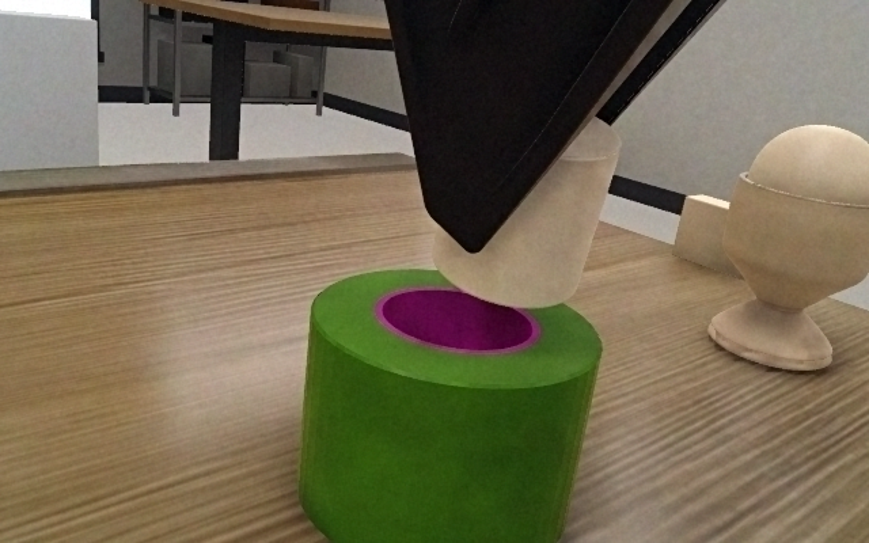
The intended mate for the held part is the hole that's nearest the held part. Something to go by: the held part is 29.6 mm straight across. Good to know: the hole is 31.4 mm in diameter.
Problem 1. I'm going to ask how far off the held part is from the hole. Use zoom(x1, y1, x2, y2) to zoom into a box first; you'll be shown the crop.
zoom(270, 60, 720, 510)
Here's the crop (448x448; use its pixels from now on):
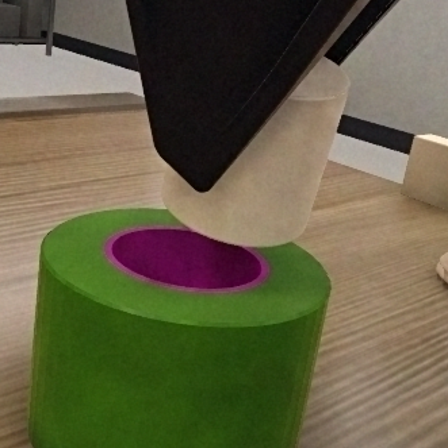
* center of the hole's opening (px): (186, 256)
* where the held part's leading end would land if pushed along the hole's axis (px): (223, 266)
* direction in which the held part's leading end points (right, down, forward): [-0.17, 0.84, 0.52]
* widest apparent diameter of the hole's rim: 151 px
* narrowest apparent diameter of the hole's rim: 55 px
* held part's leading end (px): (233, 205)
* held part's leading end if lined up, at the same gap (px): (195, 196)

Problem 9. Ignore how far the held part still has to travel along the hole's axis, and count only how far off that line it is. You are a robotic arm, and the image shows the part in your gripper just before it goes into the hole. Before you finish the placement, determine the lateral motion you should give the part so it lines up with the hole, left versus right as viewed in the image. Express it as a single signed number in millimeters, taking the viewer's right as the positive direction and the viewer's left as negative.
-8 mm

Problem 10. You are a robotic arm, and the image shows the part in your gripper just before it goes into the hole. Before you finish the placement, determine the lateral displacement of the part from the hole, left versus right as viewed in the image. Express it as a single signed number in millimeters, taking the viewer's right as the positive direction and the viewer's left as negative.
+8 mm

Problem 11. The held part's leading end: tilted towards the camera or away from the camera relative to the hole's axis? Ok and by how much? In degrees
away, 12°

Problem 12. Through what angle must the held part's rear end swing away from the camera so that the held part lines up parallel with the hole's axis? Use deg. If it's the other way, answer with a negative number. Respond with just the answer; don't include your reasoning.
12

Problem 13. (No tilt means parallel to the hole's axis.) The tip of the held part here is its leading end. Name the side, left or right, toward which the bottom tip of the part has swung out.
left

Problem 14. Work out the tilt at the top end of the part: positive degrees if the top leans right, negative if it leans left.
+4°
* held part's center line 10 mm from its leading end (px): (244, 162)

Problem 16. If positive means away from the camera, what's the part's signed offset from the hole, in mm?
-2 mm

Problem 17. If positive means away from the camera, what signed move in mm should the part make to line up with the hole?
+2 mm
